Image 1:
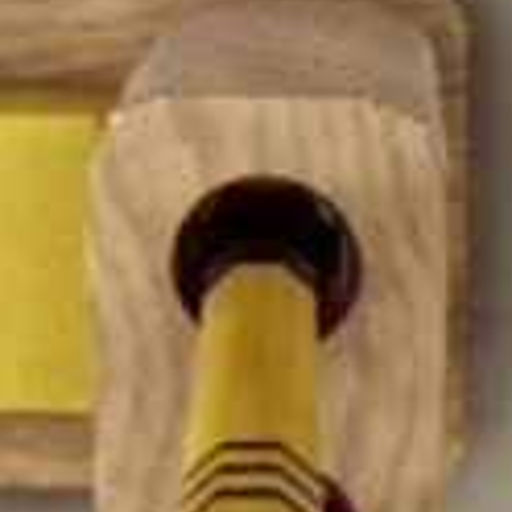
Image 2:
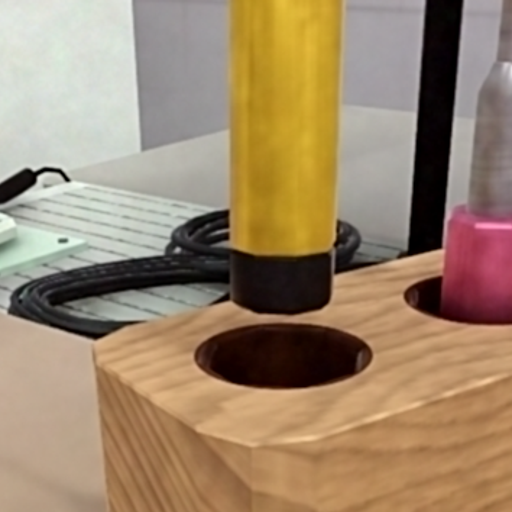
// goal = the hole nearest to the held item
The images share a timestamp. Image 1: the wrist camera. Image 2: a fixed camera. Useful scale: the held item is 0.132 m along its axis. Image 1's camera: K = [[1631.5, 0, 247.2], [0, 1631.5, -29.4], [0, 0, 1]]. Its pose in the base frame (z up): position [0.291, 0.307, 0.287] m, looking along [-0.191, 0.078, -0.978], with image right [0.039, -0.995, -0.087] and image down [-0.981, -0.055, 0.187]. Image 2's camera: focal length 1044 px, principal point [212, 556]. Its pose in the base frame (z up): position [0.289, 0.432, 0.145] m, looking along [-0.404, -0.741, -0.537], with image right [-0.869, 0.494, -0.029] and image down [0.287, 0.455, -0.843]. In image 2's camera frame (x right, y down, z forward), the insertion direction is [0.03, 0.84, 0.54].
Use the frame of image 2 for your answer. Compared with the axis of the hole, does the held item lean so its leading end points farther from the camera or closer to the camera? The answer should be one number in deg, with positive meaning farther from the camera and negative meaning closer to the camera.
-5

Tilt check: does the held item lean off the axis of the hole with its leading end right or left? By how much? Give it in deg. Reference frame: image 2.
left, 1°
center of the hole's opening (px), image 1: [265, 267]
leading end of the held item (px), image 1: [261, 286]
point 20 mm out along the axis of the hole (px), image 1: [252, 330]
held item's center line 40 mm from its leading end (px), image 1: [253, 460]
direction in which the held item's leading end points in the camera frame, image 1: [0.03, -0.25, 0.97]
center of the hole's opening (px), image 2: [282, 353]
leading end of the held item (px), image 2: [281, 304]
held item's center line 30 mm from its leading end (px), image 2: [286, 53]
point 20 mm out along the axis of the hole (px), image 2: [284, 203]
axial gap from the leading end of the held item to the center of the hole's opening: 7.0 mm
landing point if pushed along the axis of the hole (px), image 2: [281, 354]
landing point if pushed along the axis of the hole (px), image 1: [265, 265]
